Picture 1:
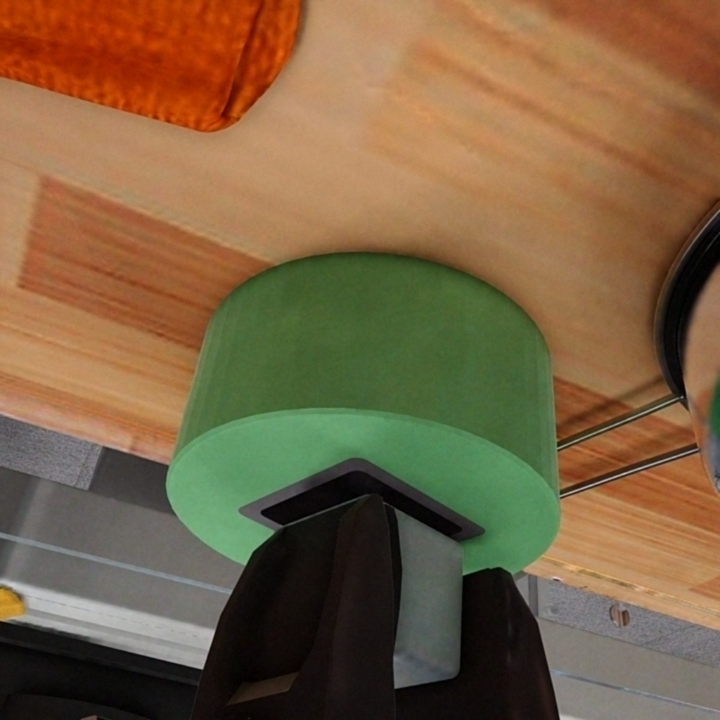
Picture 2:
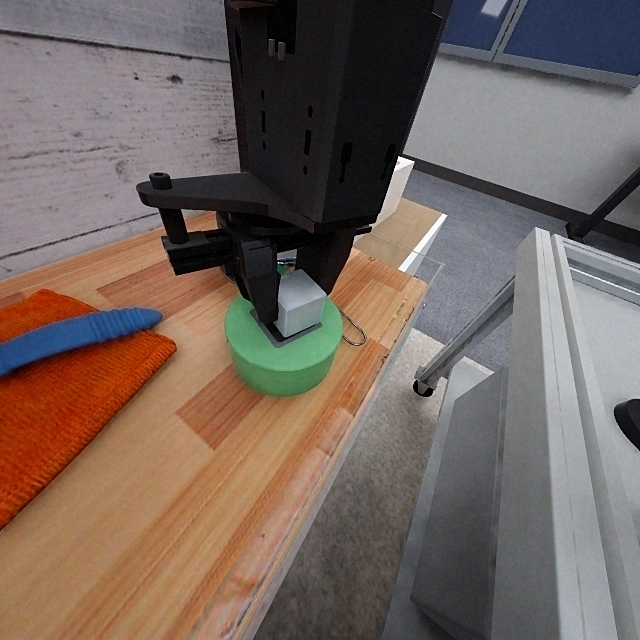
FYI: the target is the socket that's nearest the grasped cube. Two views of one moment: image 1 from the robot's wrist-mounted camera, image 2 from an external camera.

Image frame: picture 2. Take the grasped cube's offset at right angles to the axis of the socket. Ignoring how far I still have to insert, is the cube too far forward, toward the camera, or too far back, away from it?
It's too far back.
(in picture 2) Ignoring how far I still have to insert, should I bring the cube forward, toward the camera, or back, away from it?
I should bring it forward.
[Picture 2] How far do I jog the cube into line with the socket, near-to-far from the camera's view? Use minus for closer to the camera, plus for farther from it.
-1.0 mm
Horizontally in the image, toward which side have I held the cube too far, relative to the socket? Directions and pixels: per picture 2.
The right.
